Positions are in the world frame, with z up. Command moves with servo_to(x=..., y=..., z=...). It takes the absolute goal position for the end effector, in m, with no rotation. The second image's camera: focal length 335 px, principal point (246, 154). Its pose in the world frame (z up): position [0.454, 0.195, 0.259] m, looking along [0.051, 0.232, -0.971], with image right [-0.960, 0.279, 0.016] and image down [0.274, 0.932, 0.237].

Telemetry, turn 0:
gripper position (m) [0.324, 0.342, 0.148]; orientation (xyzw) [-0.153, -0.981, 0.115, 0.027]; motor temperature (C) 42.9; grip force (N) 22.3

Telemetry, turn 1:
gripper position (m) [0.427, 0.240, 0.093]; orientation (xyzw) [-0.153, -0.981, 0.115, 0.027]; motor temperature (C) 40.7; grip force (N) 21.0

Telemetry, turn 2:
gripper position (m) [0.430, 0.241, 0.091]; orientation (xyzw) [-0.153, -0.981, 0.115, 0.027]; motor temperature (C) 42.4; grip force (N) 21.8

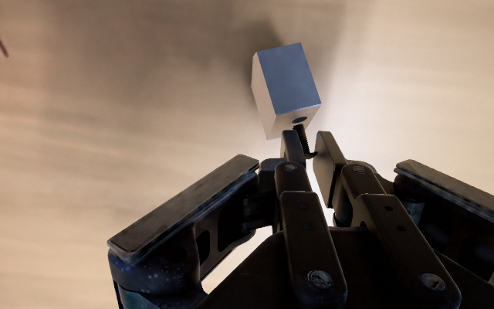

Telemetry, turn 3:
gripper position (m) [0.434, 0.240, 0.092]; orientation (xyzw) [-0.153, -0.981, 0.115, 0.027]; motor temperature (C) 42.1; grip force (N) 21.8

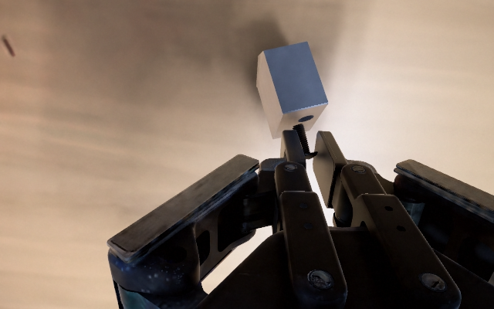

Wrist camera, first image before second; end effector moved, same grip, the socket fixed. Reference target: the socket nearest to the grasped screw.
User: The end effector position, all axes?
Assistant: [0.434, 0.240, 0.092]
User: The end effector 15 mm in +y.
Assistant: servo_to(x=0.434, y=0.255, z=0.092)
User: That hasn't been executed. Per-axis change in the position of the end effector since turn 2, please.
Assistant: [0.004, -0.001, 0.001]
